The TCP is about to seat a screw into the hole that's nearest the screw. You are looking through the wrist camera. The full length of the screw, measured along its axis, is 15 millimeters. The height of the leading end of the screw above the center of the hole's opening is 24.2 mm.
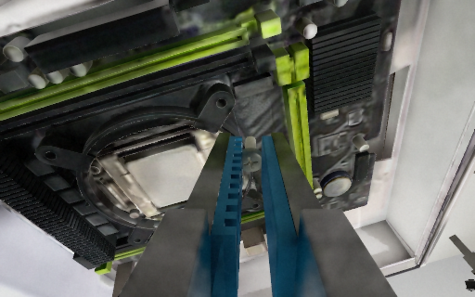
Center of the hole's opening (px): [221, 103]
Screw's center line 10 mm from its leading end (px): [250, 154]
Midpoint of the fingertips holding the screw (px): [250, 157]
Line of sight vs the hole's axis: 32 deg
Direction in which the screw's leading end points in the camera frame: [0.04, -0.51, 0.86]
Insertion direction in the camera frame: [-0.17, -0.64, 0.75]
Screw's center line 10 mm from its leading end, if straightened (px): [256, 158]
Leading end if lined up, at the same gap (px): [230, 137]
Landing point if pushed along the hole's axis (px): [239, 106]
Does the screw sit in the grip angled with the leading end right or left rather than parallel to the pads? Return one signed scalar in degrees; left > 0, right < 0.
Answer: 0
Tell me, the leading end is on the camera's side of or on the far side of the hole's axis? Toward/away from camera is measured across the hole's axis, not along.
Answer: Far side
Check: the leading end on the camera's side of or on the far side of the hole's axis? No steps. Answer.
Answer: Far side
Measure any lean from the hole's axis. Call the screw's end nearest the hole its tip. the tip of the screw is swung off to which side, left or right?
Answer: right
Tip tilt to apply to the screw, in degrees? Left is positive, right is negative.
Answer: +9°
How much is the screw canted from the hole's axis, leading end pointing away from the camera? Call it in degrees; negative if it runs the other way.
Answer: 13
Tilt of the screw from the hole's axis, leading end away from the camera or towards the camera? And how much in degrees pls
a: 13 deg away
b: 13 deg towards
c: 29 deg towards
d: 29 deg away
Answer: a
